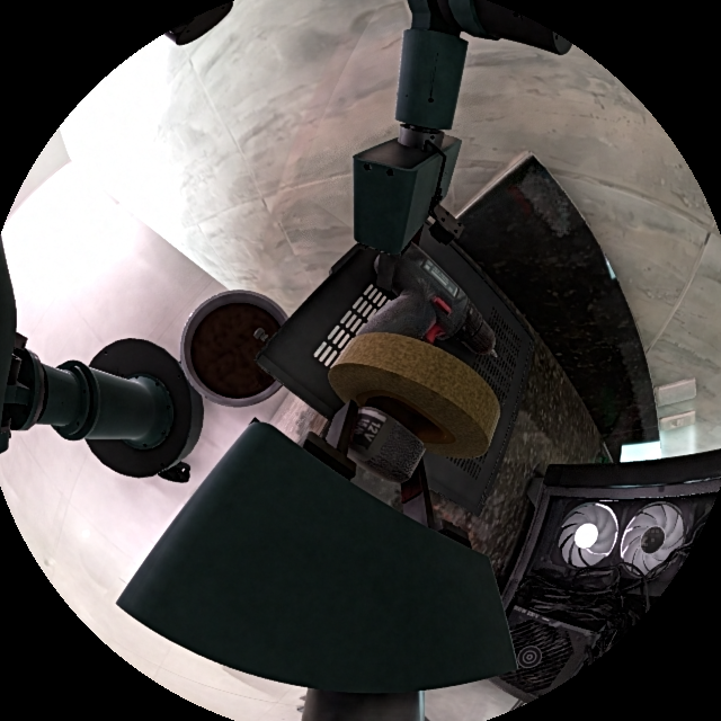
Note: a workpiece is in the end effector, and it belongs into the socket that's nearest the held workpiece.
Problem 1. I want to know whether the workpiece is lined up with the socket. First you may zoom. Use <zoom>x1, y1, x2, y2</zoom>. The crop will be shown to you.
<zoom>320, 340, 500, 520</zoom>
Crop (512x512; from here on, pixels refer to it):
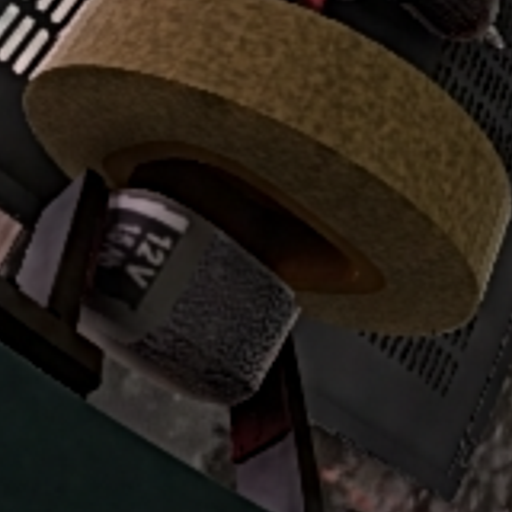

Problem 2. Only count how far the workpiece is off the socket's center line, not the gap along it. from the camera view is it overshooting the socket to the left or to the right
to the left

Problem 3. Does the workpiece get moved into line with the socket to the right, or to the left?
right

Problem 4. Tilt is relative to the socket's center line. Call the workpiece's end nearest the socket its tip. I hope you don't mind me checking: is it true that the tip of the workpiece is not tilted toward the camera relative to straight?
Yes

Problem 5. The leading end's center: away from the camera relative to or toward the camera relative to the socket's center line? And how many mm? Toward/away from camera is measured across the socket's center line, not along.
Hard to tell from this view: probably between 2.0 mm toward and 9.0 mm away. I'd look again from closer, or from another side.

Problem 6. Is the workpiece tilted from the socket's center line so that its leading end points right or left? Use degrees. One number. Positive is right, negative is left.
3

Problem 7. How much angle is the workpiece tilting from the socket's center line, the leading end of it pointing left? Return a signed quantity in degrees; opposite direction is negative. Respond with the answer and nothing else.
-3

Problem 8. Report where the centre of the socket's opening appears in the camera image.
(237, 226)

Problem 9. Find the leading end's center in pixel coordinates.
(195, 252)

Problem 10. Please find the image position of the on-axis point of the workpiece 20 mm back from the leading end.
(152, 320)

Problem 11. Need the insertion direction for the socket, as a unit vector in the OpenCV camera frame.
[0.49, -0.77, 0.41]

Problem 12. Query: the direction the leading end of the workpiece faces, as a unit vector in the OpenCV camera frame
[0.53, -0.73, 0.43]

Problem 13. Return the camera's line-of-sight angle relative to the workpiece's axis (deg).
74

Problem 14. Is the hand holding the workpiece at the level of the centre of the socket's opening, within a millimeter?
no

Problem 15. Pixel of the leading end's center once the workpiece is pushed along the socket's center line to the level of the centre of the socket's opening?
(211, 221)

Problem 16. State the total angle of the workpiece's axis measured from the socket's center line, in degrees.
3

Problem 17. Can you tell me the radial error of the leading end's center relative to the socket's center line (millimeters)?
8.6
